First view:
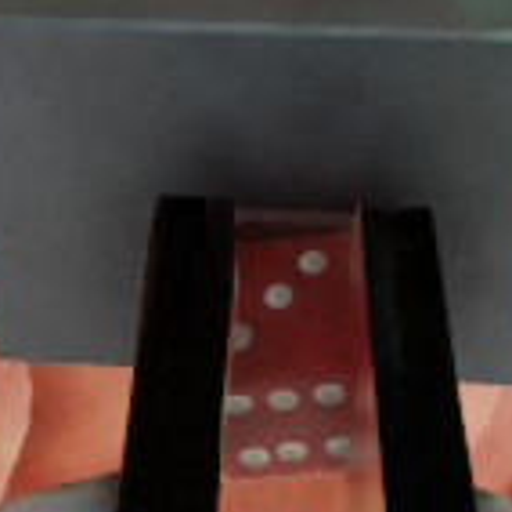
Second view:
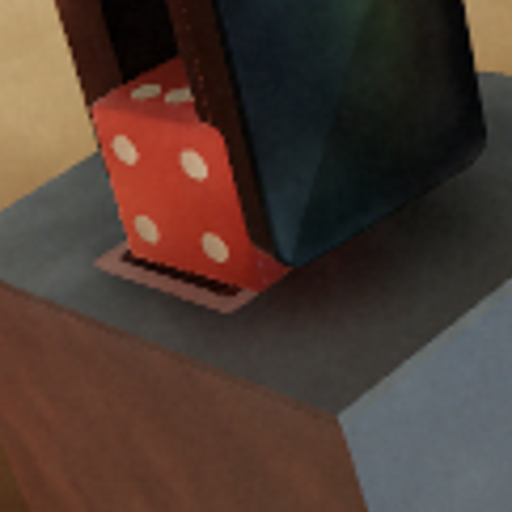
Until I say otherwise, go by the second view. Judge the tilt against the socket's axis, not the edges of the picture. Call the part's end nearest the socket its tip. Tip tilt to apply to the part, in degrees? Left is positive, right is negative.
-3°
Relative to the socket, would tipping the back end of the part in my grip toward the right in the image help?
No
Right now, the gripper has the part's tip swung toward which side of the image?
Left
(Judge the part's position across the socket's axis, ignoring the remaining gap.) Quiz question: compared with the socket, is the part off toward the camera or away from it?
Toward it
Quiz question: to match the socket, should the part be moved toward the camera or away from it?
Away from it
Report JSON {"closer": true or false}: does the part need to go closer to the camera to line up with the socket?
{"closer": false}
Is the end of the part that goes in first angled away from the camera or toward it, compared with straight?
away
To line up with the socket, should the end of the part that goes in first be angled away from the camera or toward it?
toward
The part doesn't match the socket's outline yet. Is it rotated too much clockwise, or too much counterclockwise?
It's rotated too much counterclockwise.
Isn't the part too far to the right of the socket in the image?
Yes
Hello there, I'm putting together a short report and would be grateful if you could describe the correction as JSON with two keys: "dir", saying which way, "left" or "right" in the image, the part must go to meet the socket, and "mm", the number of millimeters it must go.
{"dir": "left", "mm": 1.1}
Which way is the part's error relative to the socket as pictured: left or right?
Right
